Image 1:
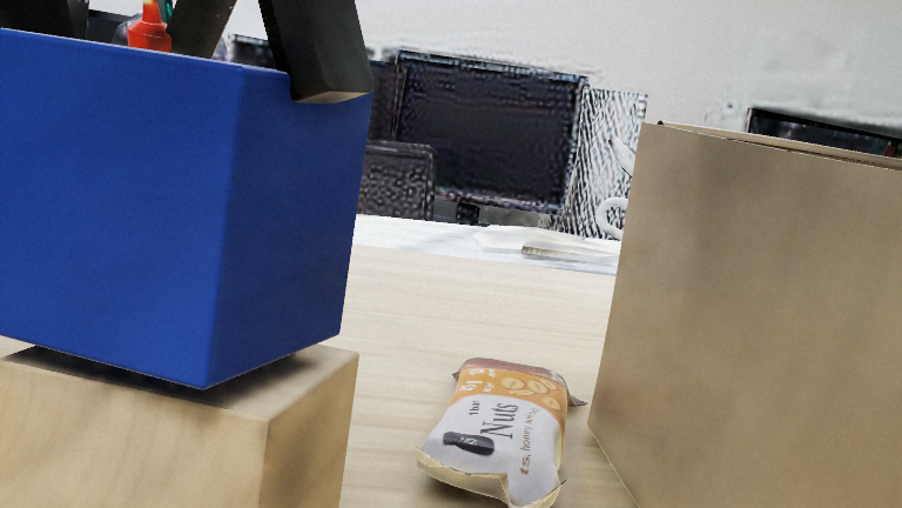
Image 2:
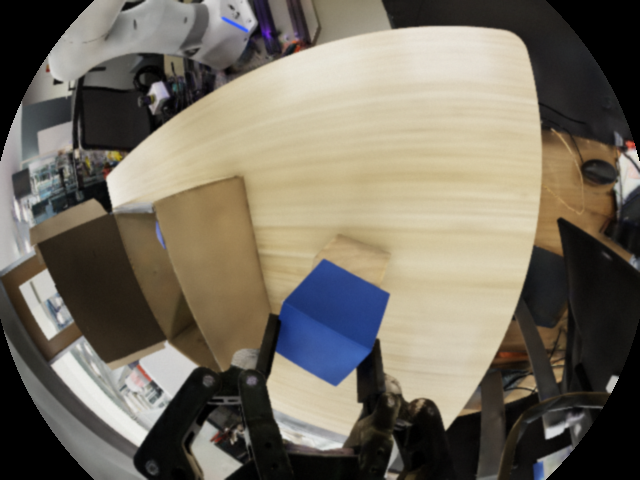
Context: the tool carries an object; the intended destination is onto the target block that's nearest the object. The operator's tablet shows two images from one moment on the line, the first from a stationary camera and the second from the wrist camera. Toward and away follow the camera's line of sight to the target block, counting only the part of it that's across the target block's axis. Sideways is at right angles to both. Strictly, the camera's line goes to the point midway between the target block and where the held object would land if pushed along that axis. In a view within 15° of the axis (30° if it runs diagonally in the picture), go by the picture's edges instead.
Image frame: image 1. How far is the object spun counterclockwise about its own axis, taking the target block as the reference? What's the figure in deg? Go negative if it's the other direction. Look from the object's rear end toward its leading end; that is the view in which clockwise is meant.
-7

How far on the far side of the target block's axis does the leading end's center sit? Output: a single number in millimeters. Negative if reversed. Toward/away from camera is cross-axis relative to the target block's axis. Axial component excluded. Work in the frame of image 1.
-1

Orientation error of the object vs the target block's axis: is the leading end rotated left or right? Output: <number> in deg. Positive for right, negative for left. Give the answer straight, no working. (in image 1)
0

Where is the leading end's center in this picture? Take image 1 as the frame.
x=161, y=330

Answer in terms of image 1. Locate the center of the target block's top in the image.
x=195, y=354

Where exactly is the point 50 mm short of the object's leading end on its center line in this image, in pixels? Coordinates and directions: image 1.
x=191, y=62

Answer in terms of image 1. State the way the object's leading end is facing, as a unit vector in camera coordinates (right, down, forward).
[-0.15, 0.98, 0.15]

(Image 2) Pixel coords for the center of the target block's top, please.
x=337, y=297

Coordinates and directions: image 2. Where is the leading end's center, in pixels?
x=343, y=300

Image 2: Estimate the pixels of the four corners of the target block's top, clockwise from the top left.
x=313, y=257, x=381, y=285, x=359, y=332, x=303, y=306

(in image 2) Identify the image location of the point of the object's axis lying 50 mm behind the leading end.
x=313, y=350

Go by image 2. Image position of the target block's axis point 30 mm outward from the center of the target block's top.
x=321, y=323

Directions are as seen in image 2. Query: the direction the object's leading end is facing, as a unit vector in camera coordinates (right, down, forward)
[0.42, -0.38, 0.83]

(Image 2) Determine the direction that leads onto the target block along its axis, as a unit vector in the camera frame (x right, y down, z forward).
[0.41, -0.38, 0.83]

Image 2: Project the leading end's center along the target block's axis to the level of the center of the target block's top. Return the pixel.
x=345, y=297

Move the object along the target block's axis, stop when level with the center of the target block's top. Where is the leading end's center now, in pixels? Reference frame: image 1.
x=158, y=353

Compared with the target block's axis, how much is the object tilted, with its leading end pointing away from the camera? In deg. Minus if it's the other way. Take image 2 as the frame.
0
